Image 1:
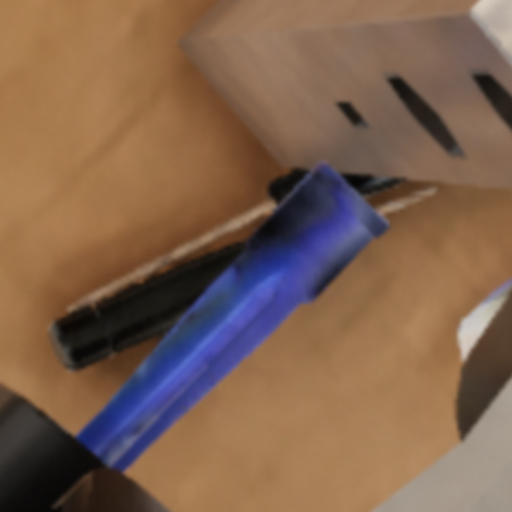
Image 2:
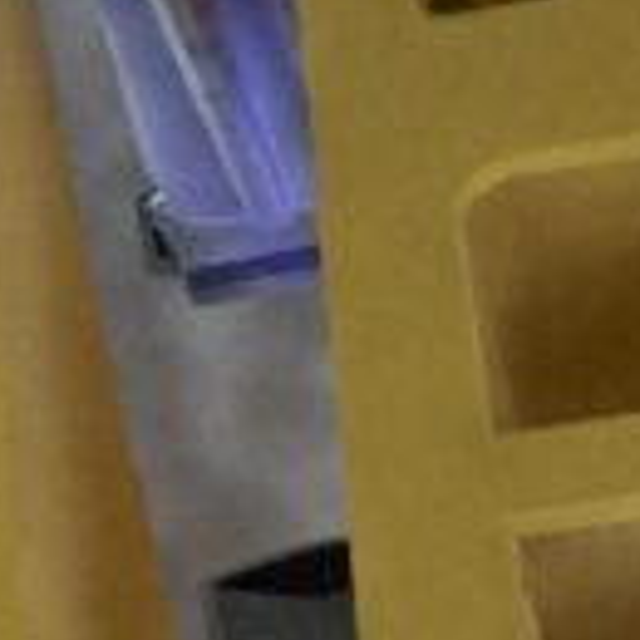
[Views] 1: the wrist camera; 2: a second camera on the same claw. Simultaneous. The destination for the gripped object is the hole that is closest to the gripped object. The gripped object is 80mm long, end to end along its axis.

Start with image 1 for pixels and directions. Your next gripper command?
Swing the gripped object's back end 17° closer to the camera, pivoting on its leading end. Move the gripped object 0.20 cm farther from the camera. Then slide it straight in.

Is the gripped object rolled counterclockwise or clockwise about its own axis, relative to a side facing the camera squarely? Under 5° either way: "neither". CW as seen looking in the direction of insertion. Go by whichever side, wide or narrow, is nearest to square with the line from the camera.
Clockwise

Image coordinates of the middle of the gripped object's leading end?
x=357, y=192

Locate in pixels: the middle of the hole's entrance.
x=426, y=116

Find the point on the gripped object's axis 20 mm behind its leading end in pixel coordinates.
x=241, y=311

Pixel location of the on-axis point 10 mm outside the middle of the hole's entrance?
x=373, y=171

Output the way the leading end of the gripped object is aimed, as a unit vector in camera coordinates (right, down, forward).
[0.70, -0.72, -0.02]

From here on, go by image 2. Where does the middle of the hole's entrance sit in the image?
x=275, y=219

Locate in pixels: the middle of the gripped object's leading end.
x=300, y=260

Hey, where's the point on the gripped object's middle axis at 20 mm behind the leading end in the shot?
x=256, y=154

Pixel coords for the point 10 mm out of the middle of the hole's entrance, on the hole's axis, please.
x=283, y=221

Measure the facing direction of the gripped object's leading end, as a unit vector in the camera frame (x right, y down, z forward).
[0.22, 0.29, 0.93]

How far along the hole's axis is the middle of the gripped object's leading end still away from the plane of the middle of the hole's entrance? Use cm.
1.39 cm

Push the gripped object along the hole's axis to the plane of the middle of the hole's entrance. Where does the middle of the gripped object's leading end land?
x=289, y=254

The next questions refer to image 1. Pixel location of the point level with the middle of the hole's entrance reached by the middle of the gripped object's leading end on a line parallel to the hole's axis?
x=432, y=113

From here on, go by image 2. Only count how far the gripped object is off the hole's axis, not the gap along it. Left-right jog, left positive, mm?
0.7 mm
